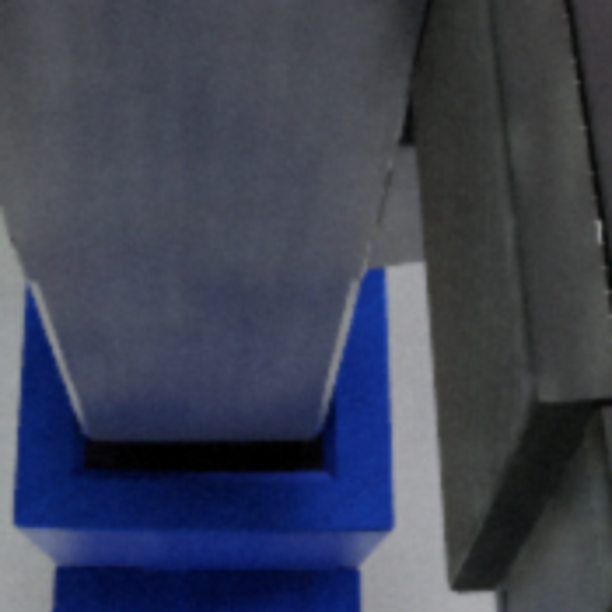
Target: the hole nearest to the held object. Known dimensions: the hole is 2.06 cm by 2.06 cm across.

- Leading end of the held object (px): (202, 336)
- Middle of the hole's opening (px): (205, 361)
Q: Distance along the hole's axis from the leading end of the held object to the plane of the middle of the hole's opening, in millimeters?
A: Can't tell exactly from nearly end-on: about 0 to 16 mm. A look from the side would settle it.
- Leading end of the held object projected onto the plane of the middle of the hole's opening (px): (202, 340)
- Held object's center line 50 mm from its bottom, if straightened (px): (192, 164)
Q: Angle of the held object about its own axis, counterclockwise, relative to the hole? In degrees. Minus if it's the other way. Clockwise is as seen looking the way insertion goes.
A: +1
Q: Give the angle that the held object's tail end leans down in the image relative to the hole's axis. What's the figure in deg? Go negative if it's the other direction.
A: -2
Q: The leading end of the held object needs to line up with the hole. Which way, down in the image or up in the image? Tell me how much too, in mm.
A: Down, 2.0 mm
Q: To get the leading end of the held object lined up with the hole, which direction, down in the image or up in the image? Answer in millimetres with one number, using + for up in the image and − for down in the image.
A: -2.0
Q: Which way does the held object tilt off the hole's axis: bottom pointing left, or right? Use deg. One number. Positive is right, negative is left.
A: 0
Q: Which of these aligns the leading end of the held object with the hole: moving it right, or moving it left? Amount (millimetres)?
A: Right, 0.3 mm
